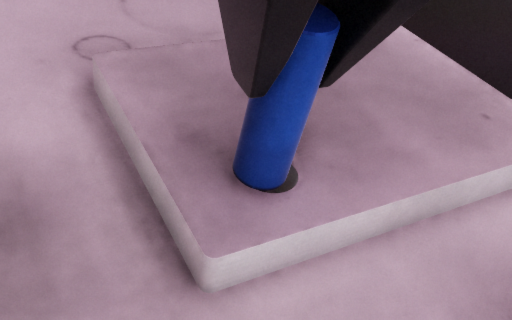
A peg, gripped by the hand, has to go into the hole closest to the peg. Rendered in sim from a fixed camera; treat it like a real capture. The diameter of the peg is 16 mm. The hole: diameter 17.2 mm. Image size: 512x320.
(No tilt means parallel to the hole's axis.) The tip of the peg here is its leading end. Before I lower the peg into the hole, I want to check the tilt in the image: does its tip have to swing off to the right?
Yes

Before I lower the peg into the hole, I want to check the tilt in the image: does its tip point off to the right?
No

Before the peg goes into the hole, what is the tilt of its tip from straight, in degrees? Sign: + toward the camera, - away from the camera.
-4°

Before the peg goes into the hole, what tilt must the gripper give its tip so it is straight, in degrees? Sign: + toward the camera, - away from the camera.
+4°

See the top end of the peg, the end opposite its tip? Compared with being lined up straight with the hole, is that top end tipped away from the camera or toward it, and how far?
Toward the camera, 4 degrees.

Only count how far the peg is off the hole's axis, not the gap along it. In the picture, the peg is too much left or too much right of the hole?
Too much left

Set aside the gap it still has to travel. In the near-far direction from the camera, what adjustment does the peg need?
Move it farther from the camera.

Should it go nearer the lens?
No
